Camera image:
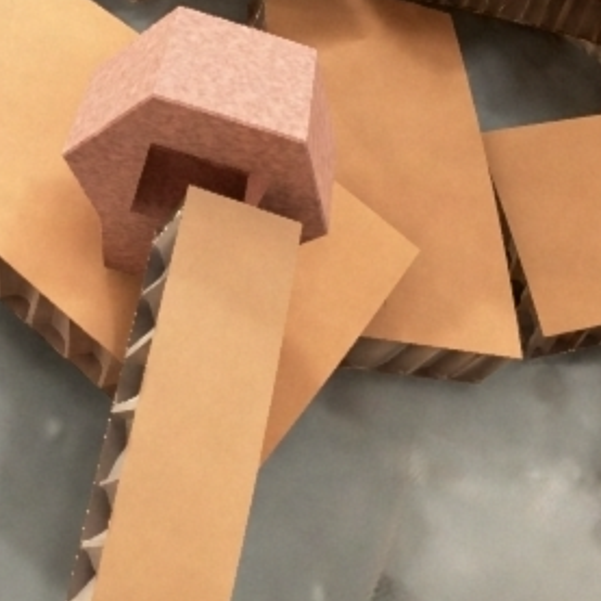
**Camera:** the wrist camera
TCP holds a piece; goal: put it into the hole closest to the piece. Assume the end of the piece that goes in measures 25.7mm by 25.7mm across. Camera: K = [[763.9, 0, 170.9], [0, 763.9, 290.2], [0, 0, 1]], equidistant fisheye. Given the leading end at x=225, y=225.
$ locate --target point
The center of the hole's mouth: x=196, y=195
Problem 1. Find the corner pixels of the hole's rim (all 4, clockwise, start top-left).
x=150, y=142, x=271, y=179, x=236, y=242, x=129, y=211
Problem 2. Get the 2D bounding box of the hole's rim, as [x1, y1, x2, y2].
[129, 142, 271, 242]
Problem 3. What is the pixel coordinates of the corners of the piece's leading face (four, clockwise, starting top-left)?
x=189, y=184, x=302, y=223, x=256, y=259, x=156, y=227
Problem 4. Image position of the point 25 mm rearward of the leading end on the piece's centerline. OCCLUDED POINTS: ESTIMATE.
x=203, y=330
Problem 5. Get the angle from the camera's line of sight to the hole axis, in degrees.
53
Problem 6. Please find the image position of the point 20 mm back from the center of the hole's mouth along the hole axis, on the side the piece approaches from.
x=179, y=271
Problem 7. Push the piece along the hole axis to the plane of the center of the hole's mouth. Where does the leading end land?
x=228, y=210
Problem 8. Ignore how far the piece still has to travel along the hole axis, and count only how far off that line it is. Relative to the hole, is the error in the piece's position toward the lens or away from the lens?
Away from the lens
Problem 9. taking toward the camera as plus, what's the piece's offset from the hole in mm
-3 mm
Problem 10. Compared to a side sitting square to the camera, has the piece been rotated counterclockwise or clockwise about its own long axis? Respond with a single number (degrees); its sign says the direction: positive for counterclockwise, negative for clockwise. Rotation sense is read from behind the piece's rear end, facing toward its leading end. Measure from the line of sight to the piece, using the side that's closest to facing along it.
-15
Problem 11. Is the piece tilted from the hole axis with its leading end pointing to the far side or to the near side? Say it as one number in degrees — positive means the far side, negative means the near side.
-10
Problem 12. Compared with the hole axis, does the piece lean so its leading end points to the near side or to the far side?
Near side
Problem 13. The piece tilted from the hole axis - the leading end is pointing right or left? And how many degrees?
1° right
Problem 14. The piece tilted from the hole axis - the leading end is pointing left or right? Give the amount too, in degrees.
1° right
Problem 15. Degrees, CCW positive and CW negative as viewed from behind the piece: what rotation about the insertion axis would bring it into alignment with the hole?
6°
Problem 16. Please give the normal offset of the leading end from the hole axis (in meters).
0.008
